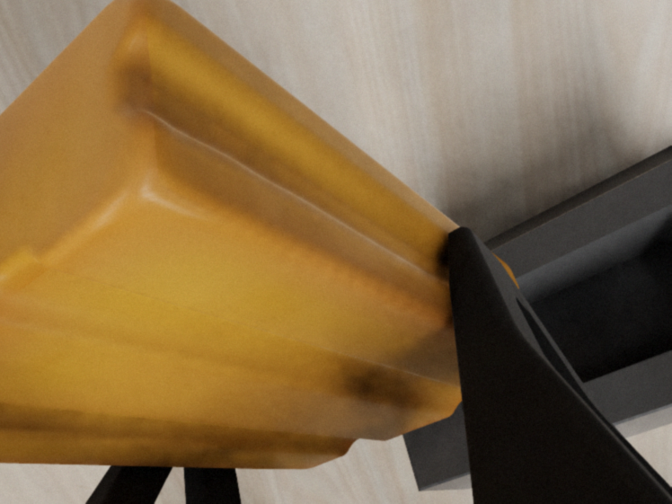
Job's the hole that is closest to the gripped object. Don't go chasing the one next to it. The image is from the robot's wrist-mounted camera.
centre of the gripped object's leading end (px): (403, 373)
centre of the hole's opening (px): (571, 317)
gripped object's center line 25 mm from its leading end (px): (347, 357)
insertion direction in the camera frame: [0.58, 0.30, 0.76]
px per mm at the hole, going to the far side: 3.8
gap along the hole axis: 34.2 mm
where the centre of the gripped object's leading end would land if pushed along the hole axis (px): (460, 389)
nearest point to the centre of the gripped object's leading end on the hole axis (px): (532, 286)
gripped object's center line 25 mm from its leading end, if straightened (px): (347, 358)
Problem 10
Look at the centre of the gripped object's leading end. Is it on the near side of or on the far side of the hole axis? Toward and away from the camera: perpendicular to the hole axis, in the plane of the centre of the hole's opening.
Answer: far side
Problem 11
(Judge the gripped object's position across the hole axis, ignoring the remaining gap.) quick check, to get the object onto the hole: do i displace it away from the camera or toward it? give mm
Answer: toward the camera, 20.5 mm
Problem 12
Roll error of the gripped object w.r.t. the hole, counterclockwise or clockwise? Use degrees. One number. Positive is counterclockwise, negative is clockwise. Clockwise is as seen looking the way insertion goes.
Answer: -1
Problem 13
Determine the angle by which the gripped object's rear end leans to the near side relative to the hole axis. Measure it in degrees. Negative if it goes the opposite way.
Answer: 0
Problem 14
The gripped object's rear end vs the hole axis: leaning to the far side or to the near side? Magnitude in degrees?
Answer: 0°
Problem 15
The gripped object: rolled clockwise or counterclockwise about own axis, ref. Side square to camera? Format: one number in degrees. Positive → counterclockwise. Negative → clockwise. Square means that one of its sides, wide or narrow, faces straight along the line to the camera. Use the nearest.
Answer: 35
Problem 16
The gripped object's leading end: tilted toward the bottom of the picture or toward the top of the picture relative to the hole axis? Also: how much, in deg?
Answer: 0°
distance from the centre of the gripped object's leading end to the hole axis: 37.7 mm
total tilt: 0°
